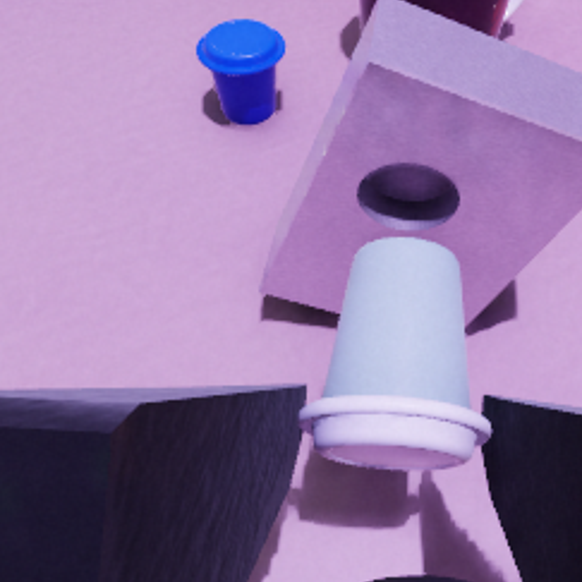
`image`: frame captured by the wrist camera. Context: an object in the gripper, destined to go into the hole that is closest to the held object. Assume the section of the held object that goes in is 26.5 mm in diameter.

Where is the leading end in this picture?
(406, 258)
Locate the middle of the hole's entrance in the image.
(408, 198)
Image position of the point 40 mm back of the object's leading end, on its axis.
(393, 448)
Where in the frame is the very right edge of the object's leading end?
(458, 262)
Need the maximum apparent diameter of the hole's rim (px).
103 px
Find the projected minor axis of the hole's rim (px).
67 px
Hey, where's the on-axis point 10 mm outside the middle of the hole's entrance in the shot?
(405, 228)
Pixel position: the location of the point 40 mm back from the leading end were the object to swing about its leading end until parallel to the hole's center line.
(392, 438)
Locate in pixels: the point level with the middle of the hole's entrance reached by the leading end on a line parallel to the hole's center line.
(412, 187)
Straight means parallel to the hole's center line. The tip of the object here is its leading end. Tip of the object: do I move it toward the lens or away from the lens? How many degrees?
Away from the lens, 9.9°
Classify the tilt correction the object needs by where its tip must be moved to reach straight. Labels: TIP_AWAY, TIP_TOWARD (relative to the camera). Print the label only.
TIP_AWAY
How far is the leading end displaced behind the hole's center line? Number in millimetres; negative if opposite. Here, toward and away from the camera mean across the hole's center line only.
-4.5
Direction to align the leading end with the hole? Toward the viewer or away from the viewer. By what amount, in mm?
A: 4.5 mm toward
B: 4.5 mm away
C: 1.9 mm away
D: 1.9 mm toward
B
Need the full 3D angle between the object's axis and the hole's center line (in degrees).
9.9°
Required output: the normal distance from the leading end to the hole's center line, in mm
4.5 mm
